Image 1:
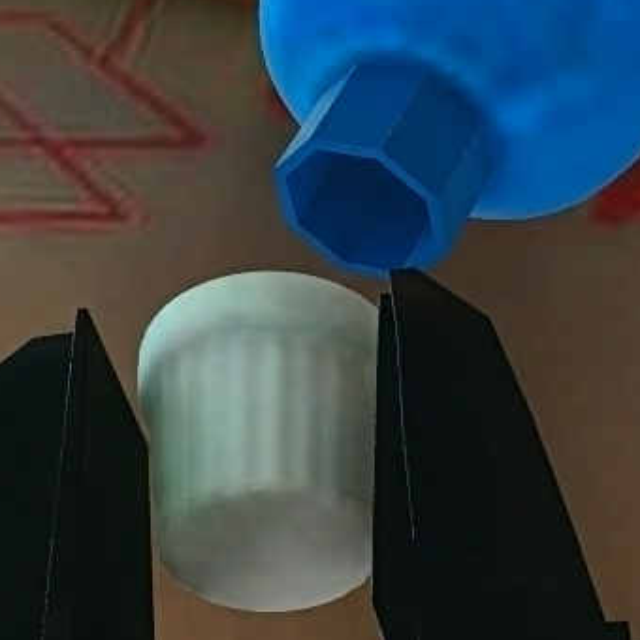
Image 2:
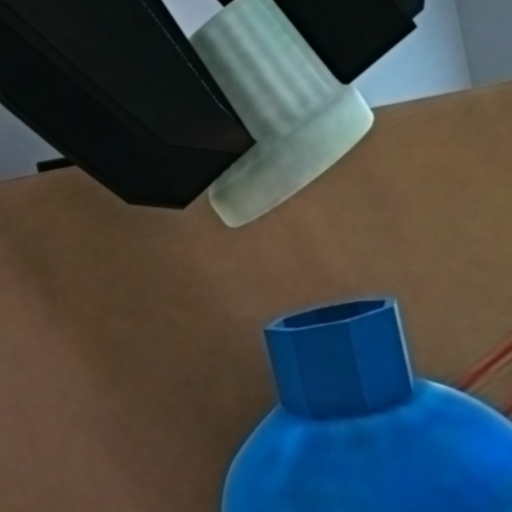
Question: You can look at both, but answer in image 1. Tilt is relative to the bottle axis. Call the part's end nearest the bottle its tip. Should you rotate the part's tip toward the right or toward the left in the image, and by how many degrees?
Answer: Toward the right, 23°
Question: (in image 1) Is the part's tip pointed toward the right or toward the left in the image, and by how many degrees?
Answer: Toward the left, 23°
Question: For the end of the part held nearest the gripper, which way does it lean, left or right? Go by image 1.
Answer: right
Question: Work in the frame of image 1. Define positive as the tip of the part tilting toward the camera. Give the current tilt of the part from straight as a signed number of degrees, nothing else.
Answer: -13
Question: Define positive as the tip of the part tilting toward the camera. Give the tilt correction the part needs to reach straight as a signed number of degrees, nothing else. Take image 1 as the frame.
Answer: 13
